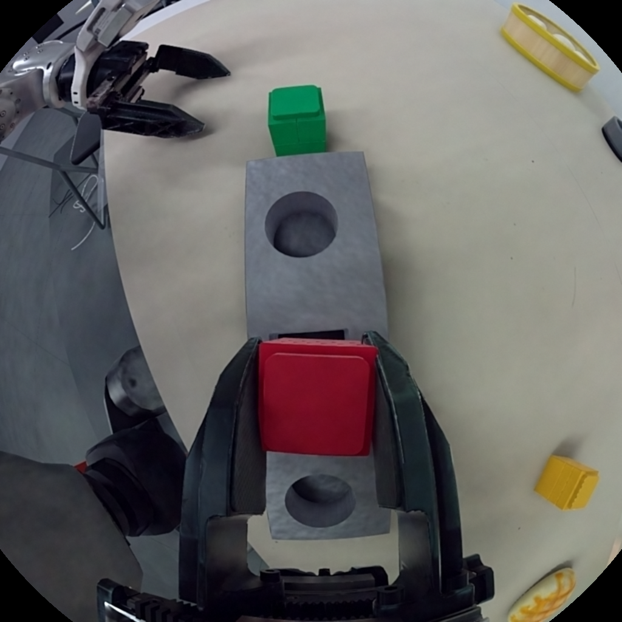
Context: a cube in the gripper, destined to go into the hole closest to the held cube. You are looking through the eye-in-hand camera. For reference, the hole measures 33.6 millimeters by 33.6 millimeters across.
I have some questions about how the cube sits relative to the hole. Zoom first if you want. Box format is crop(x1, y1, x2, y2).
crop(240, 280, 440, 480)
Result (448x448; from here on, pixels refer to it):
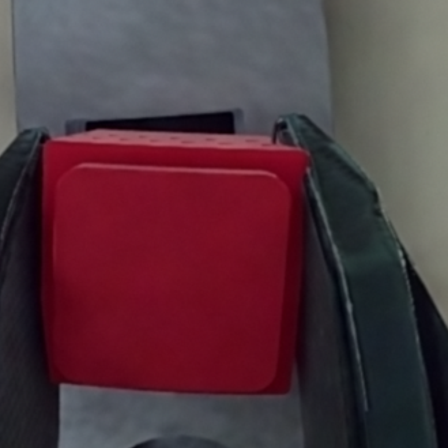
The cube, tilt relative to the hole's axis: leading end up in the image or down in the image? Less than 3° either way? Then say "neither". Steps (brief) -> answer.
Leading end at (178, 220)
30 mm back along its center line: (172, 260)
If it were straight, that would be at (175, 253)
The difference has a component of 6.7 px down in the image
At about 7.24 px/mm, that's 6.7 / 7.24 = 0.9 mm
Its back end leans asin(0.9 / 30) = 2° that way, so its leading end points up in the image
=> neither
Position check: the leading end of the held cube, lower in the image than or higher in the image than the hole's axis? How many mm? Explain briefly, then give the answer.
Leading end at (178, 220), hole at (158, 203)
Gap along the axis ≈ 2.5 mm
Pushed straight in, it lands at (178, 218)
Its miss has a component of 14.1 px down in the image
Scale that way ≈ 5.29 px/mm
Offset = 14.1 / 5.29 = 2.7 mm
=> 2.7 mm lower
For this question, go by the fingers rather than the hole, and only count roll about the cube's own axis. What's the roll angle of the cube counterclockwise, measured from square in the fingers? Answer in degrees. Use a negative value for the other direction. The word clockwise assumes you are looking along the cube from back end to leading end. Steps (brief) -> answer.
Across its leading end, its midline runs from (92, 215) to (265, 222)
Square in the fingers, that would run from (92, 223) to (265, 214)
So it's rolled about 5° clockwise
=> -5
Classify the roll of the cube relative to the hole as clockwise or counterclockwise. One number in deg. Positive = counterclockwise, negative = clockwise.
-6
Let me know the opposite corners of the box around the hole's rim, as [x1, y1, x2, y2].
[64, 107, 253, 293]
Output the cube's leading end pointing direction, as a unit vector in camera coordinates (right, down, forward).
[0.06, 0.07, 1.00]
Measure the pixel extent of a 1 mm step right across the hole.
5.4
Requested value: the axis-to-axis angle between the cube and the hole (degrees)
2
